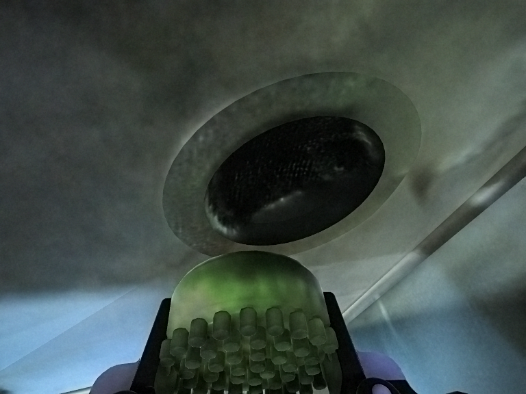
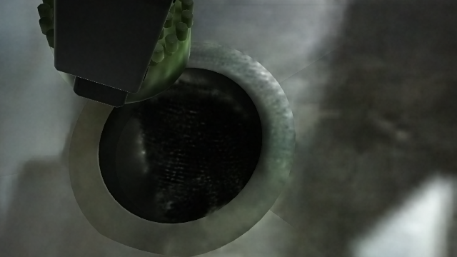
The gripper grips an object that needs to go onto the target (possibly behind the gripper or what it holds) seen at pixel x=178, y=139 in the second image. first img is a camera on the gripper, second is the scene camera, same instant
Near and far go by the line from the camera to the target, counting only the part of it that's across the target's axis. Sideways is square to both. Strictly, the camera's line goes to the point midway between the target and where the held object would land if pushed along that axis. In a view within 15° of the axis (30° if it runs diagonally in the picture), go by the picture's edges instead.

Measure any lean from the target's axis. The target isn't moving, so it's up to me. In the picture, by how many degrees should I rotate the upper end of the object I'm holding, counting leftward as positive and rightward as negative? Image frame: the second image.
17°
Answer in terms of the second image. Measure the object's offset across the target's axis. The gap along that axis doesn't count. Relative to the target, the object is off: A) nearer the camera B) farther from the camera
B
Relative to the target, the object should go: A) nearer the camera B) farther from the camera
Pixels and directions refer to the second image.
A
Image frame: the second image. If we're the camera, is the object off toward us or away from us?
away from us
